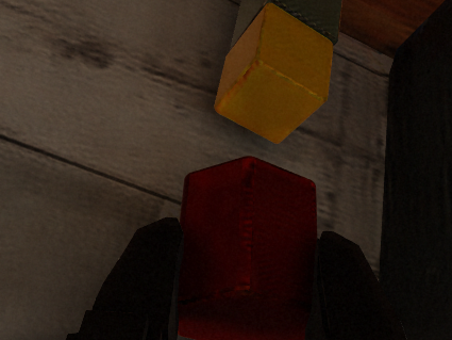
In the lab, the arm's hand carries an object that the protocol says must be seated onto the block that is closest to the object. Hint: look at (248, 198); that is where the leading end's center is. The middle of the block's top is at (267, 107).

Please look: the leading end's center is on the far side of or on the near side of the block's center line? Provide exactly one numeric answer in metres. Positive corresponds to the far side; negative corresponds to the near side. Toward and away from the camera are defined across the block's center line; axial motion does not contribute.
-0.0050
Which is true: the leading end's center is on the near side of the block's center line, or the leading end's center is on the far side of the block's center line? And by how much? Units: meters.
0.0050 m to the near side
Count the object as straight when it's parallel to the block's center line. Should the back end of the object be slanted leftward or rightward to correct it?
It should be slanted leftward.
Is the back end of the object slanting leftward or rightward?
It slants rightward.
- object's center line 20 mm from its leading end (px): (246, 257)
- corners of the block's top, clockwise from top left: (255, 60), (326, 102), (278, 146), (212, 112)
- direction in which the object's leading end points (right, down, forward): [0.04, -0.88, 0.47]
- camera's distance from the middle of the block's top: 19.9 cm
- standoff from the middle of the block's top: 0.0417 m
